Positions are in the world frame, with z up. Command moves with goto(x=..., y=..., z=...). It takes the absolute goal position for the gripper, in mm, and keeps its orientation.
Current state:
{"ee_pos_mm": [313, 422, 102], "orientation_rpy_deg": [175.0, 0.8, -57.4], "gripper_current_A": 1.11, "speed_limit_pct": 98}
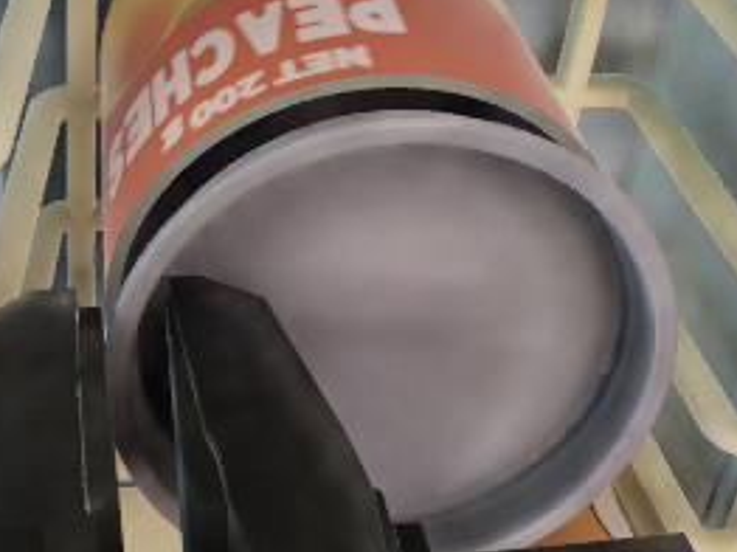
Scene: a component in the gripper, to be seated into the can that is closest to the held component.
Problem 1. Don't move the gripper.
goto(x=313, y=422, z=102)
